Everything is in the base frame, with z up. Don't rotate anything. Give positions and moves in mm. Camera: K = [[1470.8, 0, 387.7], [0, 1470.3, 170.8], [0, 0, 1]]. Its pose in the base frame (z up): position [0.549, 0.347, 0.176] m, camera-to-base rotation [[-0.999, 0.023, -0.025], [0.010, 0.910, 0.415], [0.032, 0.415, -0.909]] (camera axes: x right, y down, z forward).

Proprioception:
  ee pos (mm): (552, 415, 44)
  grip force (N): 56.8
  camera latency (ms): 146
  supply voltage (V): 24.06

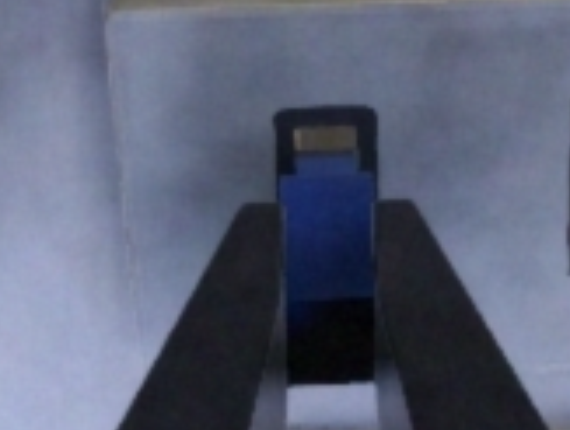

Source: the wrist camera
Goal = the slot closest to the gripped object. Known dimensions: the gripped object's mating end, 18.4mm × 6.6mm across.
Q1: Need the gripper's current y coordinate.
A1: 415

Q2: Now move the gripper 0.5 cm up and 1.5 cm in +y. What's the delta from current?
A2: (0, 15, 5)

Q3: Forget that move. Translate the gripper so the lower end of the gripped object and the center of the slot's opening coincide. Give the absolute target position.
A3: (552, 418, 32)
